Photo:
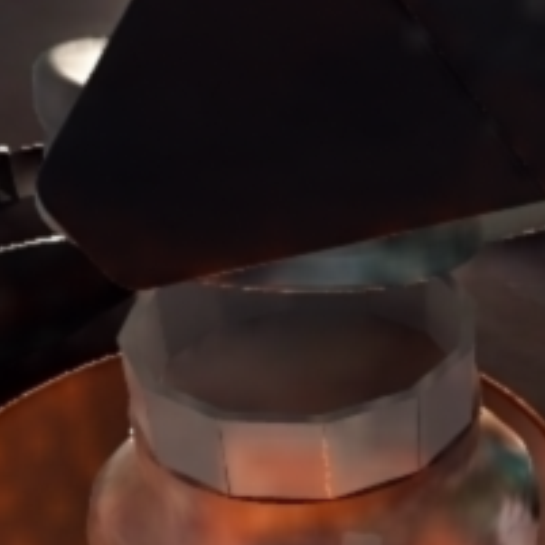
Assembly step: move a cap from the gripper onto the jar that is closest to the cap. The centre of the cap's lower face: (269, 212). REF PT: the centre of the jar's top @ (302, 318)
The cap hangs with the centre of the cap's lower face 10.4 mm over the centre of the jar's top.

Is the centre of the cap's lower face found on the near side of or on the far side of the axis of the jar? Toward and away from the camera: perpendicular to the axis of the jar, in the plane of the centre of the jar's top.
far side

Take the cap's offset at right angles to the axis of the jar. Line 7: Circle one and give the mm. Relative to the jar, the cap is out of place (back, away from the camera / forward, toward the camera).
Back, away from the camera, 3 mm

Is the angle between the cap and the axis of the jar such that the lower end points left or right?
left

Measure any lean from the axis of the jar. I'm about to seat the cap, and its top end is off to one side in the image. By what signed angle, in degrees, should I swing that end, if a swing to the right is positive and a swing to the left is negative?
-8.5°

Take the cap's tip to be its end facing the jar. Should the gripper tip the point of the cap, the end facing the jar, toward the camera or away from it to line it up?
Away from it

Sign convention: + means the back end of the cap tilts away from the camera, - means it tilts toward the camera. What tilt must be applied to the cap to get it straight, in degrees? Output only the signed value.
-8.7

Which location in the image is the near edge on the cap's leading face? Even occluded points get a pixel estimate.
(280, 293)

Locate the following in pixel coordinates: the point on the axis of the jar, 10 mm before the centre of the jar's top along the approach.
(293, 228)

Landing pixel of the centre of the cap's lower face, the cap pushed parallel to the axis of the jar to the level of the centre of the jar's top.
(278, 305)
